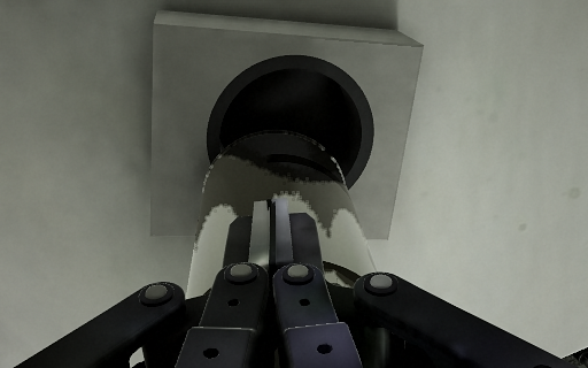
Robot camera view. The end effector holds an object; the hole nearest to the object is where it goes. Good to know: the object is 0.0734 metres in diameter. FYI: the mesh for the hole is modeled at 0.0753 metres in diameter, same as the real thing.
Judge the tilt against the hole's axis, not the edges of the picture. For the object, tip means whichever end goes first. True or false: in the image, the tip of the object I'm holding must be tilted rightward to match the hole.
False
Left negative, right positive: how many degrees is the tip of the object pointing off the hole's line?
4.5°
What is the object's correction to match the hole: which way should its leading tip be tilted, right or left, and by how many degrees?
Left, 4.5 degrees
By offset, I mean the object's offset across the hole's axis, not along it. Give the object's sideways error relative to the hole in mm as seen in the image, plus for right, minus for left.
-19.0 mm
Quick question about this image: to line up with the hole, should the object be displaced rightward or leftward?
It should be displaced rightward.
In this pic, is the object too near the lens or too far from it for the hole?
Too far
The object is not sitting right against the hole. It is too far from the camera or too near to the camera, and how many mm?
Too far from the camera, by 19.3 mm.
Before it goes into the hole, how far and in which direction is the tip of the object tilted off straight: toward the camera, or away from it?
2.0° away from the camera
